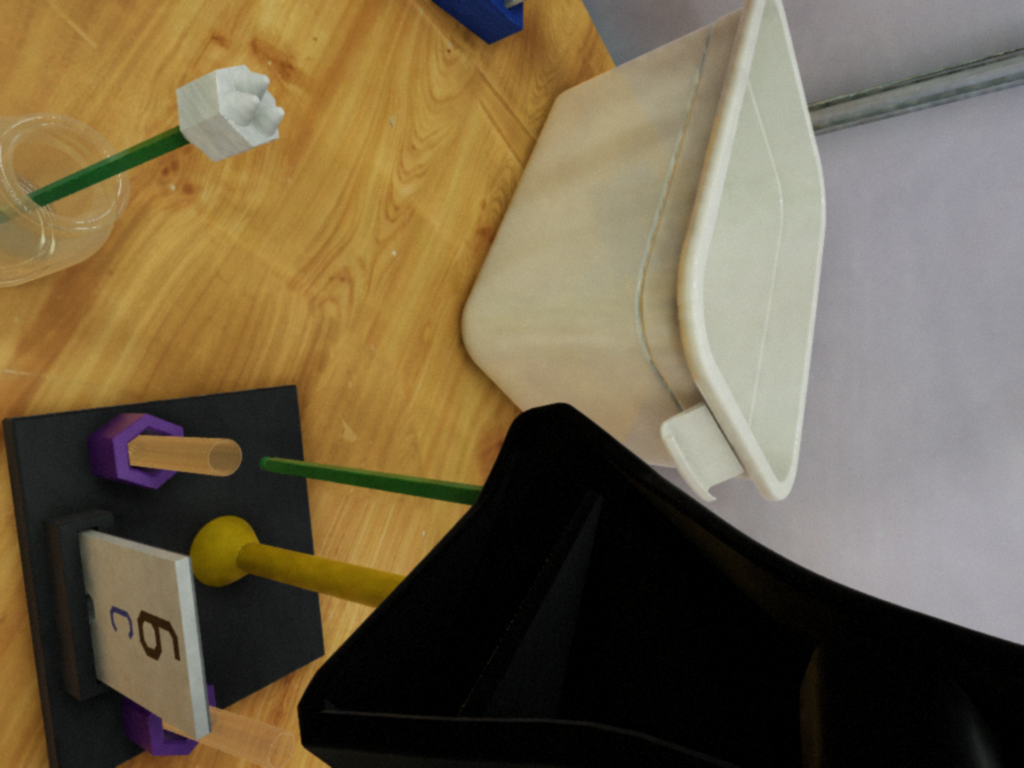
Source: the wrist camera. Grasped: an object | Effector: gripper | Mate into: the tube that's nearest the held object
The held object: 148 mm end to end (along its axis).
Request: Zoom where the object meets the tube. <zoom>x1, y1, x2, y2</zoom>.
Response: <zoom>180, 390, 330, 540</zoom>
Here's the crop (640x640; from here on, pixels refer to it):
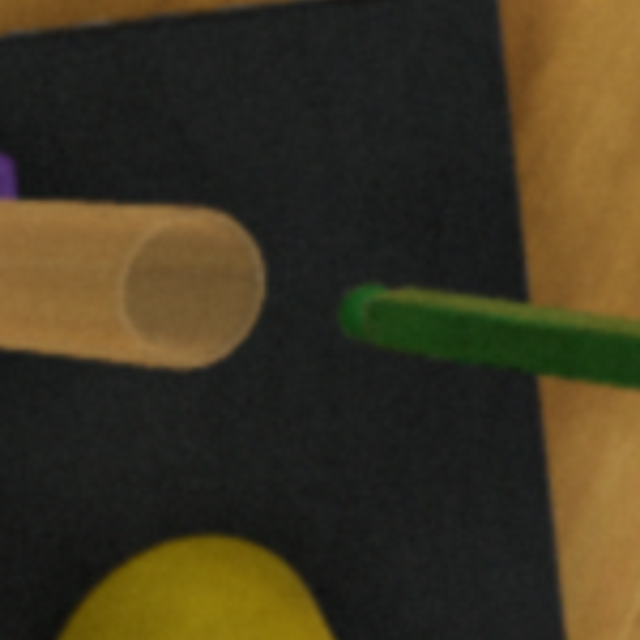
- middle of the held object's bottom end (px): (354,311)
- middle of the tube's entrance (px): (190,287)
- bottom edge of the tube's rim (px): (180,356)
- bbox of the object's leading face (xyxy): [328, 284, 379, 337]
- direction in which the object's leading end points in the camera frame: [-0.76, 0.00, 0.65]
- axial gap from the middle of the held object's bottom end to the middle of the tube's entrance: 7.0 mm
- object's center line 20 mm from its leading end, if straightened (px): (503,323)
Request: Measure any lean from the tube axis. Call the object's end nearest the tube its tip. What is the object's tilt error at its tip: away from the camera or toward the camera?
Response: The tip is off by 3° away from the camera.
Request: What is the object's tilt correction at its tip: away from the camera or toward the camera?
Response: The tip needs 3° toward the camera.
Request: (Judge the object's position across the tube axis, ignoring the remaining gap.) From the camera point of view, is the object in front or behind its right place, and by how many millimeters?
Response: Behind, 10.0 mm
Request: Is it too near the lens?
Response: No
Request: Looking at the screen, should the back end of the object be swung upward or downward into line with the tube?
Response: upward
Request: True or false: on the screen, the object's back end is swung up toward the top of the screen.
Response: False
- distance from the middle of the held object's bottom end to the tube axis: 10.0 mm
